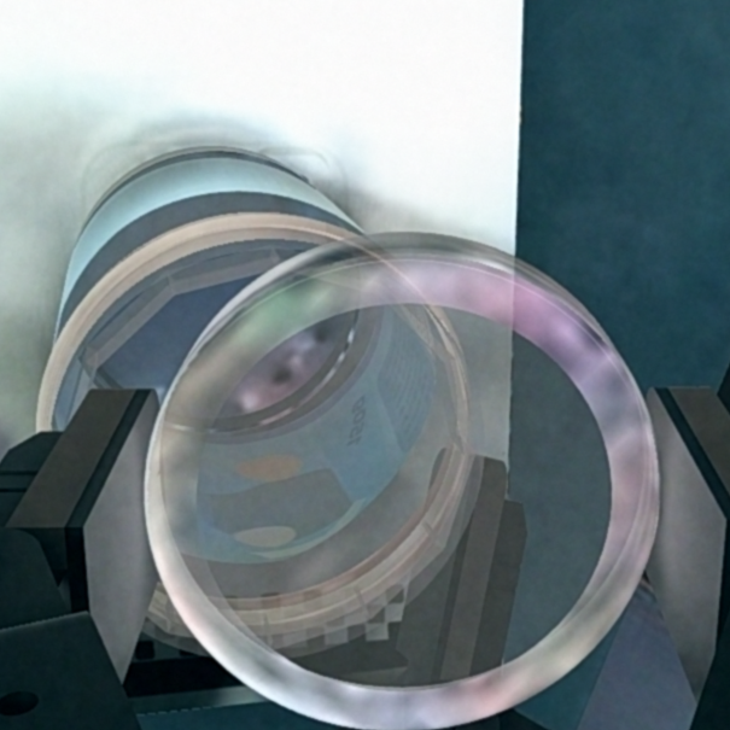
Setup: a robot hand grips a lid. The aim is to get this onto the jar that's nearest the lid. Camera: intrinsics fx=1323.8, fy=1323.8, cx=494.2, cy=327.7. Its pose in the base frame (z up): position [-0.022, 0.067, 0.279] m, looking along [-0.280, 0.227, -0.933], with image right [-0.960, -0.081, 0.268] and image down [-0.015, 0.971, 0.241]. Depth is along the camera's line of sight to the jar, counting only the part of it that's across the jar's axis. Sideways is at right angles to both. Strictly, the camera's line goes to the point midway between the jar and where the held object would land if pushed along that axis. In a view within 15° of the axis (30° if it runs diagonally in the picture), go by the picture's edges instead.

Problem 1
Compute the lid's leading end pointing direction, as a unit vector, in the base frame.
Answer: [-0.18, -0.02, -0.98]

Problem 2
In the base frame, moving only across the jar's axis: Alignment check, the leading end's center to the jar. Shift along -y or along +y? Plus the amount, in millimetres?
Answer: 1.6 mm +y

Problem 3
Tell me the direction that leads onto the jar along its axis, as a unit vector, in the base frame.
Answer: [0.00, 0.00, -1.00]

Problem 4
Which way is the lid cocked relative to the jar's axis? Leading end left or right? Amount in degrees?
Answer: 10° right

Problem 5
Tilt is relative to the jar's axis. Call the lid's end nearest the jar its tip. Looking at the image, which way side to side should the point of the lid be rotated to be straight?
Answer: Left

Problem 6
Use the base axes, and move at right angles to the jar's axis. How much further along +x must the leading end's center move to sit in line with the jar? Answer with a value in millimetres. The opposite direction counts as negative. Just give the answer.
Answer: 13.9
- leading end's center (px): x=405, y=469
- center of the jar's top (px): x=273, y=456
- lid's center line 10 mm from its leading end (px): x=407, y=502
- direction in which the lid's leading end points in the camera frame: [-0.09, -0.25, 0.96]
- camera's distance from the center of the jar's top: 16.0 cm
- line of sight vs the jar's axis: 20°
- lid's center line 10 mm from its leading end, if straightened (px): x=424, y=501
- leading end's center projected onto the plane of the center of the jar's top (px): x=389, y=442
